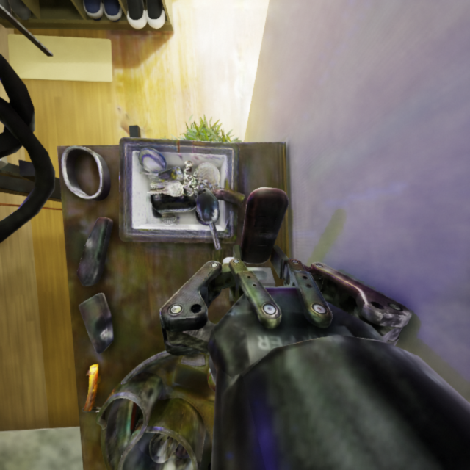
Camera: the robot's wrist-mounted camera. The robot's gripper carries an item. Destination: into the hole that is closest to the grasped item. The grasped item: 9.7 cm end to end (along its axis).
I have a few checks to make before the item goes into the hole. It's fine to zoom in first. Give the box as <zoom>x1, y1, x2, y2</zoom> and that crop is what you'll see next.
<zoom>170, 140, 350, 320</zoom>
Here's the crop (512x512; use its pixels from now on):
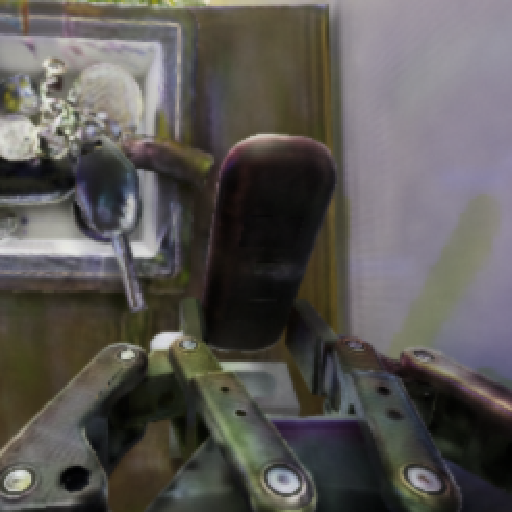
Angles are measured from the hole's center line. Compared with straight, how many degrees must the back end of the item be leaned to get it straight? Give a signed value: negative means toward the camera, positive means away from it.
+8°
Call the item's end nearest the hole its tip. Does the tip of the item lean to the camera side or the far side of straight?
It leans to the far side, by 8°.
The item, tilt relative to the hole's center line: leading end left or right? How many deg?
2° left
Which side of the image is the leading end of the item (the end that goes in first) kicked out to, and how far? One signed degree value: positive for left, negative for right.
2°
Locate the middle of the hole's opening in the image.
(236, 382)
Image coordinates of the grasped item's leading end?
(237, 344)
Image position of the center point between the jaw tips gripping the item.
(242, 320)
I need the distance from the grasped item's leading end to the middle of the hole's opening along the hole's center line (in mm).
21
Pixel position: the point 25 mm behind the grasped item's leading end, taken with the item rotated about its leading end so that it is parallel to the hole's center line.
(244, 301)
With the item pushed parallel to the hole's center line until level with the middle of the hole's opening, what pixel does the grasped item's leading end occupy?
(231, 376)
